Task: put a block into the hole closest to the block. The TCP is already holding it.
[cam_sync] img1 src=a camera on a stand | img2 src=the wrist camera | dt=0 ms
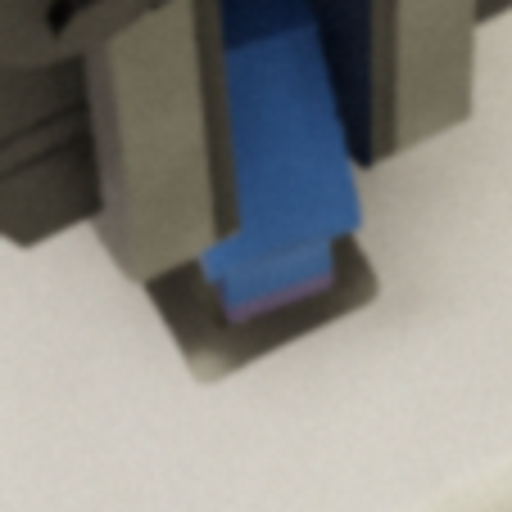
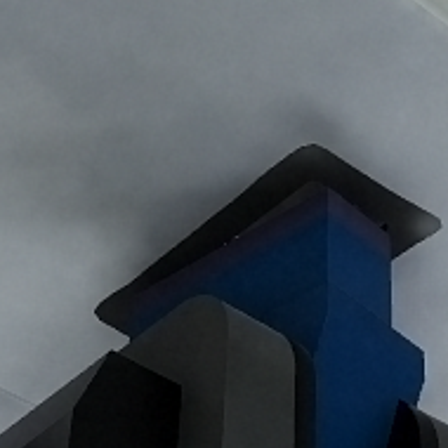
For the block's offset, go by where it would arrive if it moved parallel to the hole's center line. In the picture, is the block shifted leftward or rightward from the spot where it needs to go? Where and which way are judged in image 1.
It's shifted rightward.
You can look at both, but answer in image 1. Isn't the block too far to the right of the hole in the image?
Yes
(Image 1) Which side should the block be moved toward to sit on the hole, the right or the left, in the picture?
left
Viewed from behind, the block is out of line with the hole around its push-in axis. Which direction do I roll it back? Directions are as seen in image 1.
Counterclockwise
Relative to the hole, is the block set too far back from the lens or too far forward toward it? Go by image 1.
Too far forward toward the lens, 0.8 mm.
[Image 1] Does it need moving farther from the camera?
Yes.
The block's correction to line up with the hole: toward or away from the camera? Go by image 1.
Away
